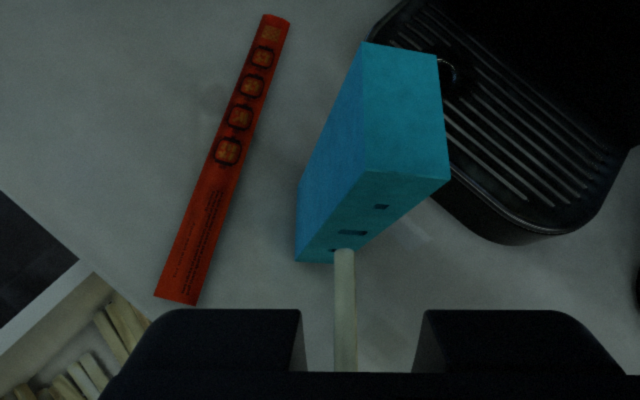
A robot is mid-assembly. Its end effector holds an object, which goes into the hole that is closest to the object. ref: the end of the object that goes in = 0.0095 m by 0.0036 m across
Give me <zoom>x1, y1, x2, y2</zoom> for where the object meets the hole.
<zoom>260, 170, 400, 310</zoom>
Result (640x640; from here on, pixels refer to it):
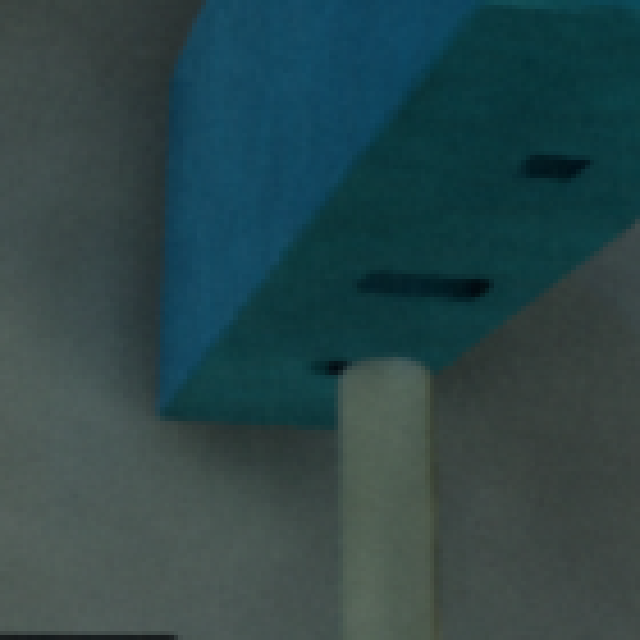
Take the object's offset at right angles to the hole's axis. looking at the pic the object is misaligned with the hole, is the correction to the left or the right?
to the right
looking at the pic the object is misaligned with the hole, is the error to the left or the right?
to the left
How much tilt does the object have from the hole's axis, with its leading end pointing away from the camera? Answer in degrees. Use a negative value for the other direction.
0
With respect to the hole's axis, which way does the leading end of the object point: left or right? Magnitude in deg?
0°
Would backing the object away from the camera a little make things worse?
No
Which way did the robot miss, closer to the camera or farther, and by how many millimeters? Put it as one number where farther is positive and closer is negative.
-7 mm
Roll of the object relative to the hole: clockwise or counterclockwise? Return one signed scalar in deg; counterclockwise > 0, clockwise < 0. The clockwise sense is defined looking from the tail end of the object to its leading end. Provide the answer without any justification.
24
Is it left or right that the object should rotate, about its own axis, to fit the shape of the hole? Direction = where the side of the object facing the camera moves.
right
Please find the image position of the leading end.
(385, 360)
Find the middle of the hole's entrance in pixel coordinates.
(423, 286)
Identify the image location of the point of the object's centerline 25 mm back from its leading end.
(389, 627)
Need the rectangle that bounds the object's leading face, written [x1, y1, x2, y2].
[339, 354, 432, 366]
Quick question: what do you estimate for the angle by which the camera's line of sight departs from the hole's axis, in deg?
73°
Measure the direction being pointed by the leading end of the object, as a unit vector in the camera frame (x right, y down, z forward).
[0.01, -0.93, 0.37]
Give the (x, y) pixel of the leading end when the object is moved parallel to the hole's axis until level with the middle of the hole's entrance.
(384, 266)
